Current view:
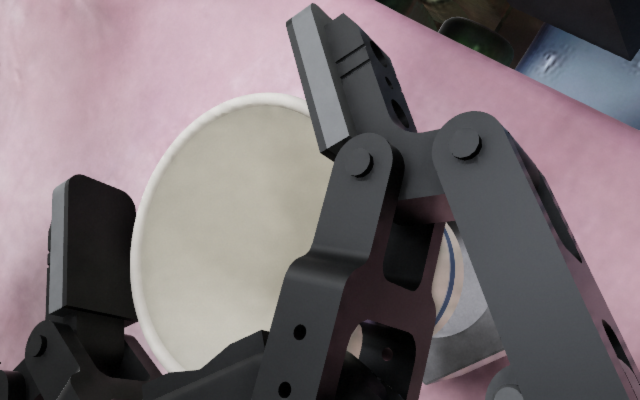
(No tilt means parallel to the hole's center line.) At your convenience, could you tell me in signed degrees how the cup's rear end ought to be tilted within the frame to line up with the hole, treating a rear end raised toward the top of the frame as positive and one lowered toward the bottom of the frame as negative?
-2°

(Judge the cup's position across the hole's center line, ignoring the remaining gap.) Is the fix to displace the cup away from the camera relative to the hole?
Yes

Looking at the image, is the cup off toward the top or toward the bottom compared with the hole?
It's off toward the bottom of the image.

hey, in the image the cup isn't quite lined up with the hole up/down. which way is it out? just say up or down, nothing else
down
